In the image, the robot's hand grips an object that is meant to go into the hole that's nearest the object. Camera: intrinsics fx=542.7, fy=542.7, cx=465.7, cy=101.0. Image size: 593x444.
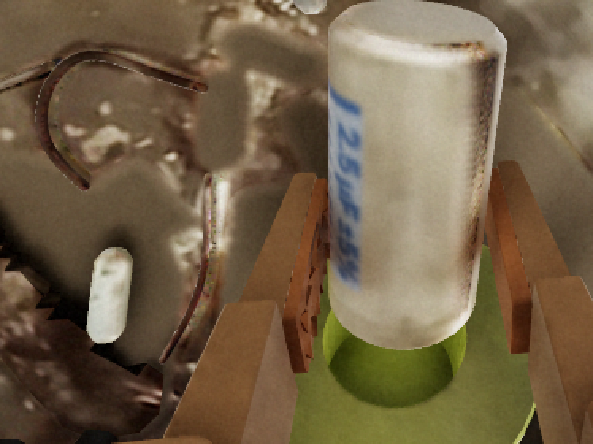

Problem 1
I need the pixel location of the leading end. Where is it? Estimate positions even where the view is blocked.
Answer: (403, 293)
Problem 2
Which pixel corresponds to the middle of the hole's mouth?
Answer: (396, 332)
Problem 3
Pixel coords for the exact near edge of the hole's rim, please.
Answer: (386, 408)
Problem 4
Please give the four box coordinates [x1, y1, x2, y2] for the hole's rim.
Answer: [323, 271, 466, 407]
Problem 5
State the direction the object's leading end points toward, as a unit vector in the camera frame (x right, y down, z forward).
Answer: [-0.12, 0.90, 0.41]
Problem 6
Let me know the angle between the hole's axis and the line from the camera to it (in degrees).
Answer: 28
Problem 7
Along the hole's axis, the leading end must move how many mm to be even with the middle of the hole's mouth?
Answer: 16.3 mm
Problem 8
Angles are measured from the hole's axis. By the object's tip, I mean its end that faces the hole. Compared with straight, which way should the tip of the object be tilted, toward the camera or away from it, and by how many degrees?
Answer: Away from the camera, 15°
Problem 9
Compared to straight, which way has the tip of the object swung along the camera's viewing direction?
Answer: Toward the camera
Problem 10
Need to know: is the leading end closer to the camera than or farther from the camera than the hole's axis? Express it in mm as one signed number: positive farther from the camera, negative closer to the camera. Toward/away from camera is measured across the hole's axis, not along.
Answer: 0.0
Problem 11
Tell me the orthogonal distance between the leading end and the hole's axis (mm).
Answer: 0.4
